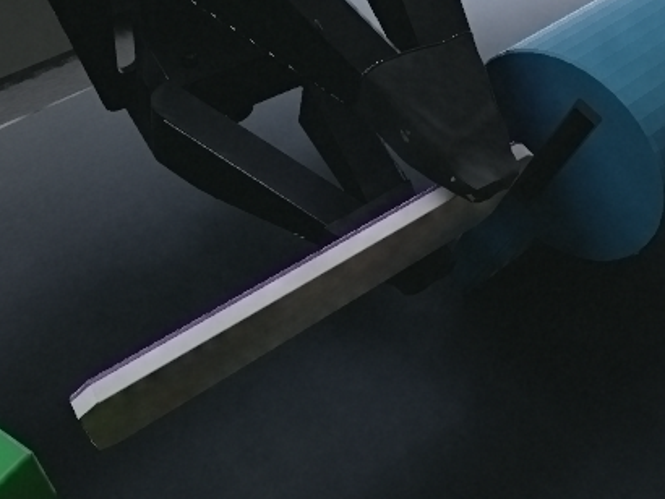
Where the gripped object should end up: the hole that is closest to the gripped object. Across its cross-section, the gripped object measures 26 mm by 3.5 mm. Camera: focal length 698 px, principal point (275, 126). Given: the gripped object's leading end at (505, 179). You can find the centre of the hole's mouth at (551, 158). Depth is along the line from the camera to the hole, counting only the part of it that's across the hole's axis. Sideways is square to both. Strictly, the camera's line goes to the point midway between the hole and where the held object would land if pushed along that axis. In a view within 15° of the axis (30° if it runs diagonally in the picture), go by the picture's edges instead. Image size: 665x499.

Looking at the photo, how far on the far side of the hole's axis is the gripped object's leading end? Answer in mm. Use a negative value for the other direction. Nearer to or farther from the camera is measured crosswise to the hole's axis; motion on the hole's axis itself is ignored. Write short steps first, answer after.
Leading end at (505, 179), hole at (551, 158)
Gap along the axis ≈ 7.0 mm
Pushed straight in, it lands at (530, 162)
Its miss has a component of 18.6 px to the far side
Scale that way ≈ 3.55 px/mm
Offset = 18.6 / 3.55 = 5.2 mm
Answer: +5.2
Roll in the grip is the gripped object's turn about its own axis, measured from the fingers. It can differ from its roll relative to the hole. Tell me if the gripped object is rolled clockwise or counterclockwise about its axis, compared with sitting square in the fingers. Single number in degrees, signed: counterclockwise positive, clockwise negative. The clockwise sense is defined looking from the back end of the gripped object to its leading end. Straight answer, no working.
-1
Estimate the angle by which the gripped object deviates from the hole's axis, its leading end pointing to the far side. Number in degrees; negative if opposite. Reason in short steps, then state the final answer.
If it were straight, the gripped object would be seen about 53° from end-on
It's seen about 54° from end-on
Its back end leans 54 - 53 = 1° to the far side, so its leading end points to the near side
Answer: -1
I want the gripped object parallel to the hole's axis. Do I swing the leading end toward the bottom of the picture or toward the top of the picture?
up
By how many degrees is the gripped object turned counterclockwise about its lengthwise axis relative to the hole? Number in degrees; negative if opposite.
0
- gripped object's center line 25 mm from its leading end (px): (402, 239)
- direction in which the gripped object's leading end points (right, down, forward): [0.84, -0.39, 0.37]
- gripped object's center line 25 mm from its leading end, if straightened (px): (407, 244)
